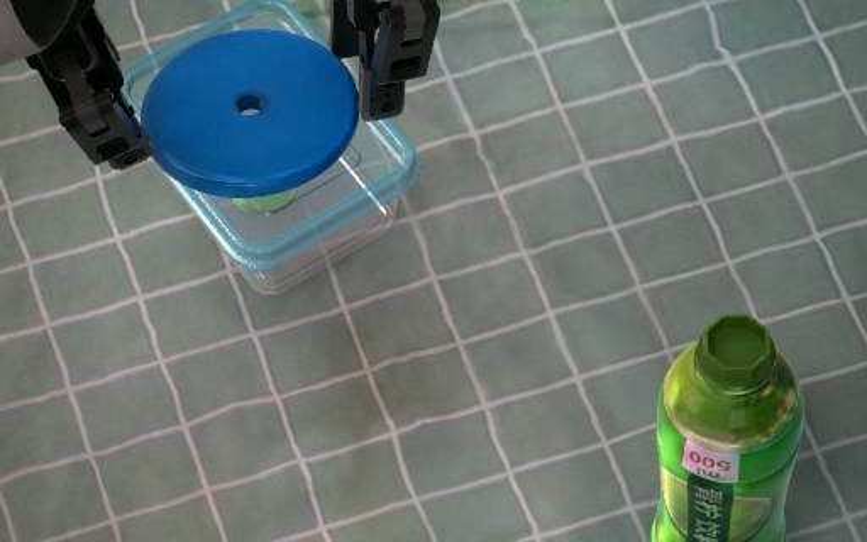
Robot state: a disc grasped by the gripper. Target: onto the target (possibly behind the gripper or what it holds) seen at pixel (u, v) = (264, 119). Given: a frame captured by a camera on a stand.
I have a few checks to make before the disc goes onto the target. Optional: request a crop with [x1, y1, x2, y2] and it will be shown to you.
[0, 0, 540, 540]
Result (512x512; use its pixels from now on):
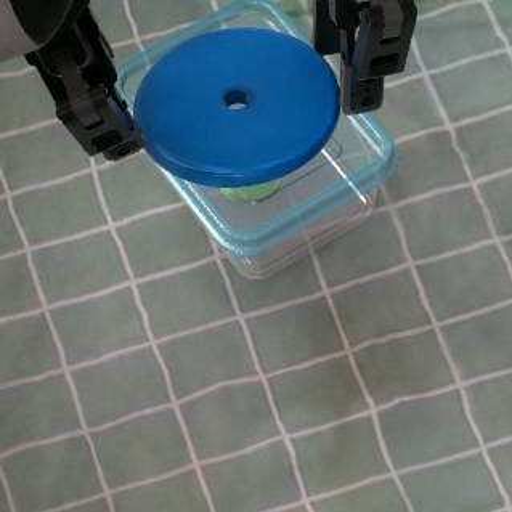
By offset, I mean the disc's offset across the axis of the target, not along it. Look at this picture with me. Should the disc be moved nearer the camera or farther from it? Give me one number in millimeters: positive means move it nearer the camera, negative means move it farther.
-4.9 mm
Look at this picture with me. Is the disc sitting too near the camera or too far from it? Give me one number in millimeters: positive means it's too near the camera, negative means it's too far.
+4.9 mm
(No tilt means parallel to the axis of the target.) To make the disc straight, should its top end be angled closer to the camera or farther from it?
It should be angled closer to the camera.
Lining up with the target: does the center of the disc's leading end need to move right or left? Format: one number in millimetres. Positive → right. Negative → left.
6.5
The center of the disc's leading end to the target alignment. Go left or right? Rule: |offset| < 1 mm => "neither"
Right
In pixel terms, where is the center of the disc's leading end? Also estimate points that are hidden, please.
x=238, y=113
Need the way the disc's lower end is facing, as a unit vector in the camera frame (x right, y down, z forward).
[0.06, 0.64, 0.76]
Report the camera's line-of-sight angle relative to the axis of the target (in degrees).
36 deg
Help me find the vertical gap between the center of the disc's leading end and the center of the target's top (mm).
8.4 mm
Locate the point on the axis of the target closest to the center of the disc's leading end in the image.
x=249, y=104
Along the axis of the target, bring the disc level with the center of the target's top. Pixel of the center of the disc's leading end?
x=239, y=122
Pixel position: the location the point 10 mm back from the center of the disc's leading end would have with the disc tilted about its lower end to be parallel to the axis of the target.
x=236, y=102
